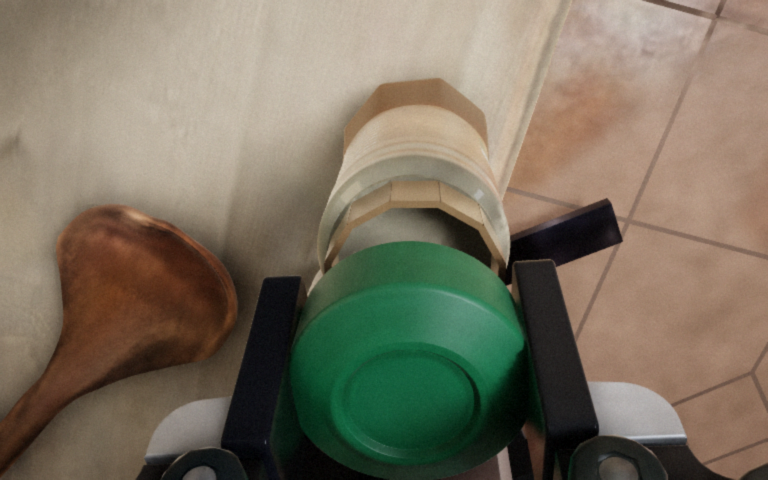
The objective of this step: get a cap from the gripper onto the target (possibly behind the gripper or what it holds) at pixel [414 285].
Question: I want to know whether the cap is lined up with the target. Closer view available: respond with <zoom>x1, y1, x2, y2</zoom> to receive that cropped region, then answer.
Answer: <zoom>220, 120, 580, 480</zoom>
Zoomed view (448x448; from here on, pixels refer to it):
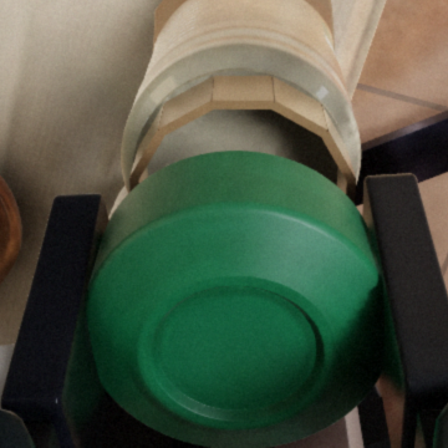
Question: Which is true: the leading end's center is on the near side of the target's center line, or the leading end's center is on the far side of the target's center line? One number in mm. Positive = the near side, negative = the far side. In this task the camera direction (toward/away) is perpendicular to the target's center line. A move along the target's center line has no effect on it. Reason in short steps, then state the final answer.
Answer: Leading end at (236, 271), target at (242, 205)
Gap along the axis ≈ 8.0 mm
Pushed straight on, it lands at (236, 244)
Its miss has a component of 38.4 px to the far side
Scale that way ≈ 5.68 px/mm
Offset = 38.4 / 5.68 = 6.8 mm
Answer: -6.8
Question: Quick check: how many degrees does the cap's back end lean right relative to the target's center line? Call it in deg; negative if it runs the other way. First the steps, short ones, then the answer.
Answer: Leading end at (236, 271)
10 mm back along its center line: (236, 314)
If it were straight, that would be at (235, 310)
The difference has a component of 0.5 px right
At about 7.31 px/mm, that's 0.5 / 7.31 = 0.1 mm
Its back end leans asin(0.1 / 10) = 1° that way, so its leading end points left
Answer: 1
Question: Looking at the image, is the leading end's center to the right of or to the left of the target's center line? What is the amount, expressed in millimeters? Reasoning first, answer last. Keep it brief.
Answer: Leading end at (236, 271), target at (242, 205)
Gap along the axis ≈ 8.0 mm
Pushed straight on, it lands at (236, 244)
Its miss has a component of 5.2 px left
Scale that way ≈ 6.45 px/mm
Offset = 5.2 / 6.45 = 0.8 mm
Answer: left, 0.8 mm
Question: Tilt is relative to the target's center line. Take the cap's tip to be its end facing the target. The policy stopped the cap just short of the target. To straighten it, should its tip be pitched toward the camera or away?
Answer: Its tip should be pitched away from the camera.
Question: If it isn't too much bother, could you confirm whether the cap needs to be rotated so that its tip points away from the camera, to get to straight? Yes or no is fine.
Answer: Yes
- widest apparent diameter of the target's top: 226 px
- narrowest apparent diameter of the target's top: 201 px
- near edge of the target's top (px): (243, 98)
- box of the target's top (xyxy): [129, 100, 355, 300]
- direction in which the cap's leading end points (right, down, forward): [0.03, -0.46, 0.89]
